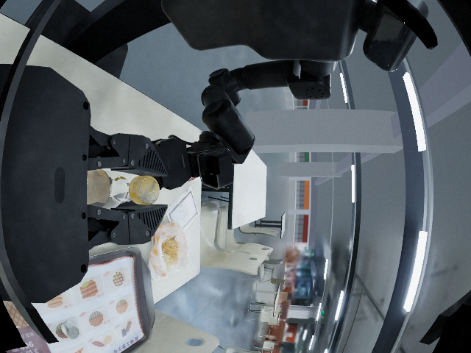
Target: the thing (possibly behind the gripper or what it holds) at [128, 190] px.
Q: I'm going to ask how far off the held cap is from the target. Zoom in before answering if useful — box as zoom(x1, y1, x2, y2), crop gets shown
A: zoom(90, 150, 190, 250)
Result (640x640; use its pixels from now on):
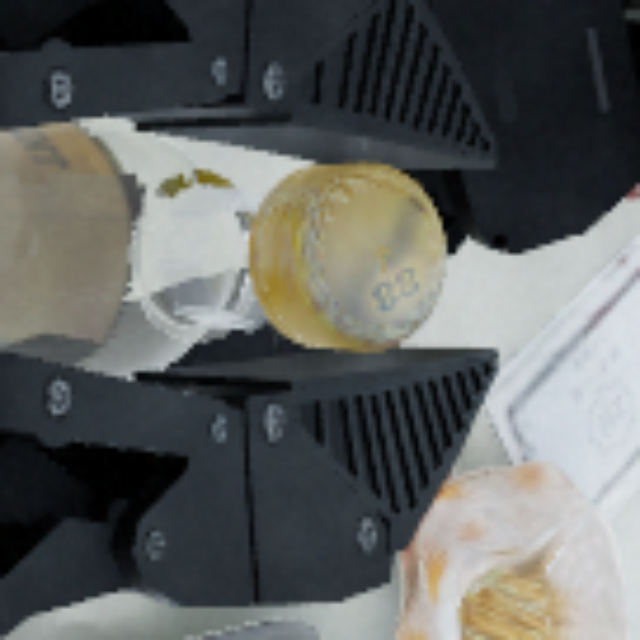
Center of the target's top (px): (250, 259)
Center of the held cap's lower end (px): (322, 256)
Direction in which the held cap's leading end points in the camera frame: [-0.87, 0.04, 0.49]
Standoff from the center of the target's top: 19.1 mm
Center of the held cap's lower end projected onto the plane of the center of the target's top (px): (249, 254)

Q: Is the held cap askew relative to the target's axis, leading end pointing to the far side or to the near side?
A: Far side
